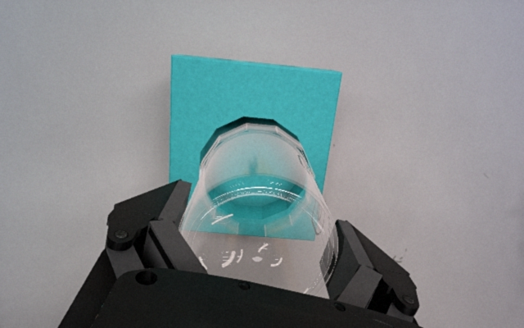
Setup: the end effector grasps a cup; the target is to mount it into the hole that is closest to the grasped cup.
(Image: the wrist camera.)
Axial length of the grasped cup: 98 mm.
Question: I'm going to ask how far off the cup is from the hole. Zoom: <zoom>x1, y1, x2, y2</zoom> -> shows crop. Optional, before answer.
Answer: <zoom>150, 50, 370, 270</zoom>
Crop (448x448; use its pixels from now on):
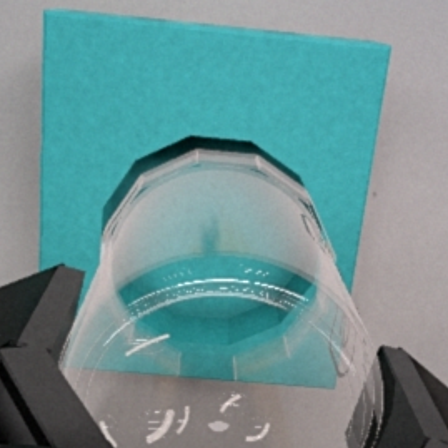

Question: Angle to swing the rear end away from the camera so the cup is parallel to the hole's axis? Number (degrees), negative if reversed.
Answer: 0
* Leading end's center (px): (216, 258)
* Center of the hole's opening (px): (210, 245)
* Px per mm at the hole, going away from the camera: 2.7
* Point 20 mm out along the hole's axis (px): (209, 266)
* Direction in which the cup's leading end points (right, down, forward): [-0.02, -0.31, 0.95]
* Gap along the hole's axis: 4 mm
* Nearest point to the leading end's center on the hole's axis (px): (210, 249)
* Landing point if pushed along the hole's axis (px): (216, 254)
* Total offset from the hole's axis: 4 mm
